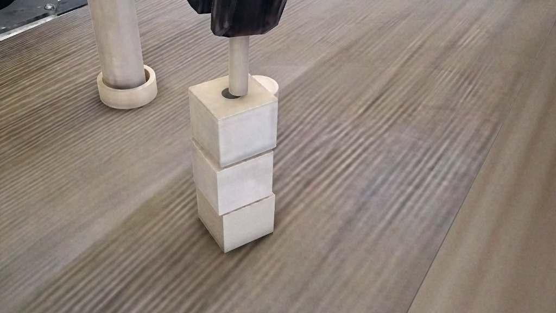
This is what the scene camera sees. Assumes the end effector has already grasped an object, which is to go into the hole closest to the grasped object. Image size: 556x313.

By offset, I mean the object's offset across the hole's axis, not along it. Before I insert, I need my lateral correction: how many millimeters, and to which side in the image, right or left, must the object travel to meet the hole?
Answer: 2.9 mm, left
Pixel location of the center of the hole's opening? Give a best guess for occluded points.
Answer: [231, 92]
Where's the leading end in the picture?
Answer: [238, 91]
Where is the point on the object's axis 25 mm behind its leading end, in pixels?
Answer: [239, 40]
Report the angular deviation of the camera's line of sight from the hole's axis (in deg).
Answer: 58 degrees
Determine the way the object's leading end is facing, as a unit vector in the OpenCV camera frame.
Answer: [-0.06, 0.77, 0.64]
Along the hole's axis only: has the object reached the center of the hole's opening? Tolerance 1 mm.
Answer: Yes
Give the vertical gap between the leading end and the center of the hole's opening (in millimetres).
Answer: 0.7 mm
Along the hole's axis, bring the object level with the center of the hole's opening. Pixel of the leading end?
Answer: [238, 92]
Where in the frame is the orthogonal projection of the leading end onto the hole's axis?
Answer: [231, 91]
